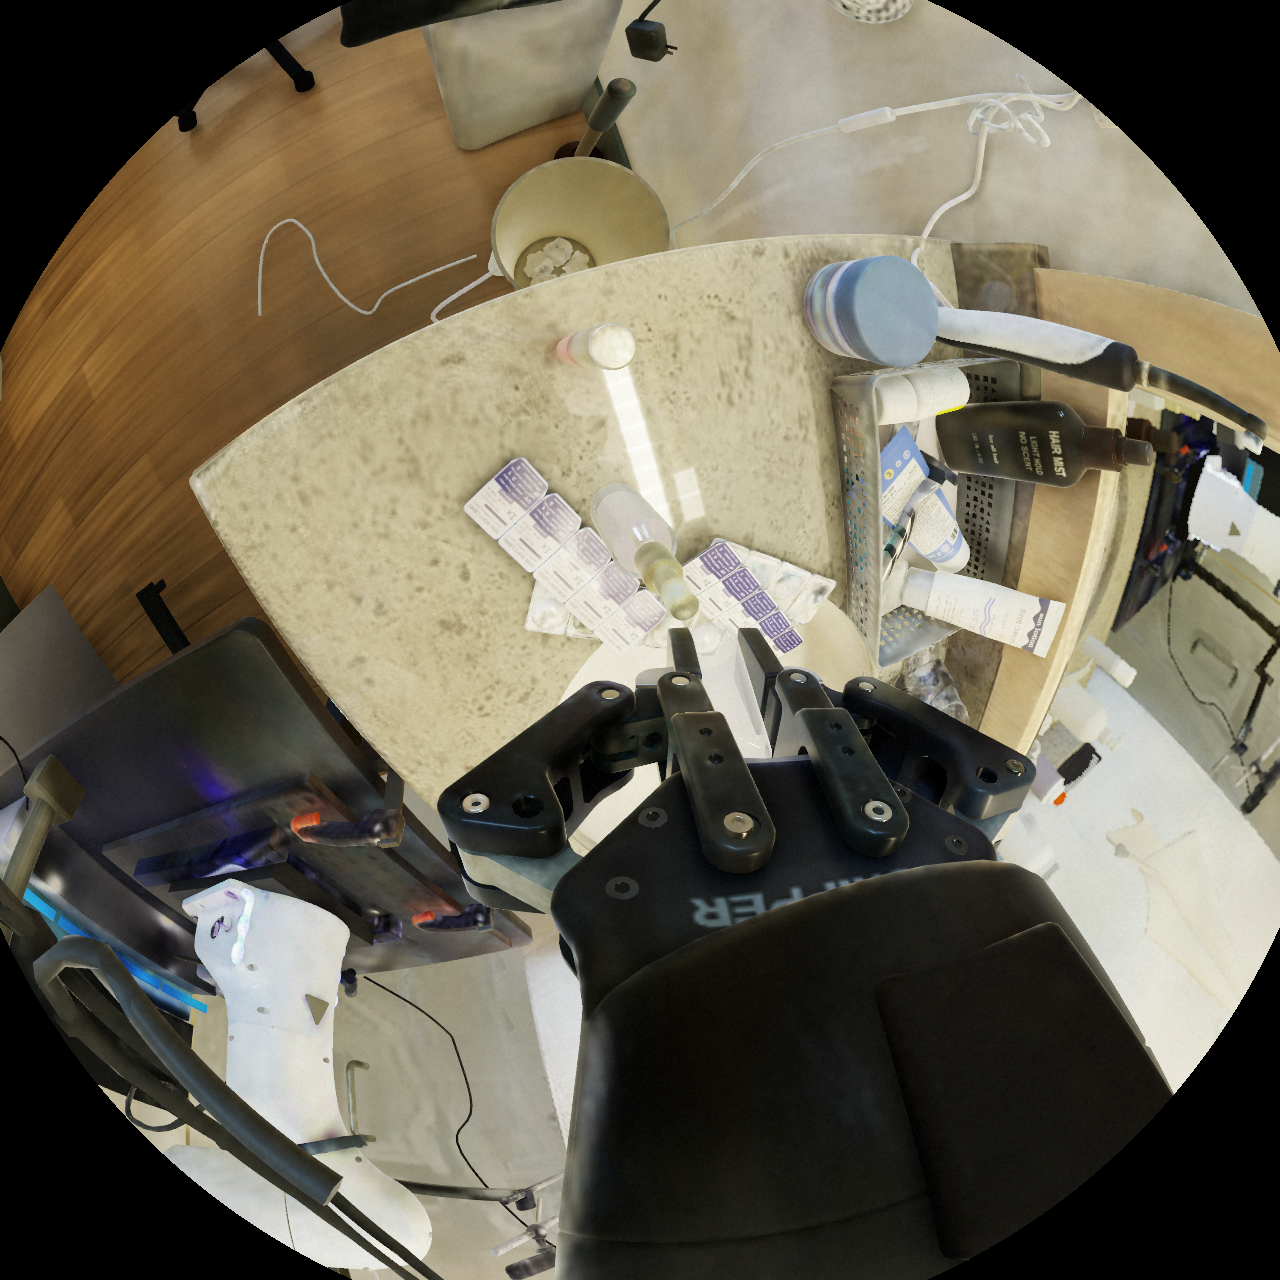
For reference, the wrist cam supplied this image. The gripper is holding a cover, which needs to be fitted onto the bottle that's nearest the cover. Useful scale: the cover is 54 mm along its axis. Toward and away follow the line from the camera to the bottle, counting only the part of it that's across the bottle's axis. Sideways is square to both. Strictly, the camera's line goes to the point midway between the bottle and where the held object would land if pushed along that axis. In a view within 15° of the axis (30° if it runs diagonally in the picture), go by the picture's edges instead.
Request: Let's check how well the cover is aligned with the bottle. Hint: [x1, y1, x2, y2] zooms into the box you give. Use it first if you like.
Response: [640, 540, 850, 750]
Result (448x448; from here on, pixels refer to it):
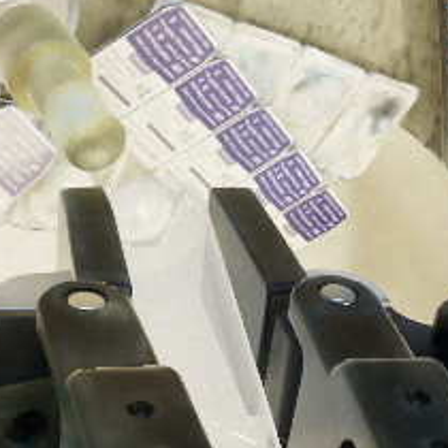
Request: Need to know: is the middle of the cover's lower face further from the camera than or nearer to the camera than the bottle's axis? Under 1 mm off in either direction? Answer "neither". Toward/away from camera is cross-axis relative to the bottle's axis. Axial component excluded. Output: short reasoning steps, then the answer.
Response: Leading end at [146, 224], bottle at [98, 147]
Gap along the axis ≈ 22.9 mm
Pushed straight on, it lands at [101, 157]
Its miss has a component of 10.6 px further from the camera
Scale that way ≈ 4.31 px/mm
Offset = 10.6 / 4.31 = 2.5 mm
=> Further
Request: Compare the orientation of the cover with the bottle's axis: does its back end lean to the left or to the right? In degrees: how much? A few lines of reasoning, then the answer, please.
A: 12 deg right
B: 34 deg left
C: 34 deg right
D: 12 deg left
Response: Leading end at [146, 224]
30 mm back along its center line: [178, 348]
If it were straight, that would be at [220, 336]
The difference has a component of 40.9 px to the left
At about 6.76 px/mm, that's 40.9 / 6.76 = 6.1 mm
Its back end leans asin(6.1 / 30) = 12° that way, so its leading end points to the right
=> D
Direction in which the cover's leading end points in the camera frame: [-0.05, -0.60, 0.80]
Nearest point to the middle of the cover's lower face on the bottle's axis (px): [143, 214]
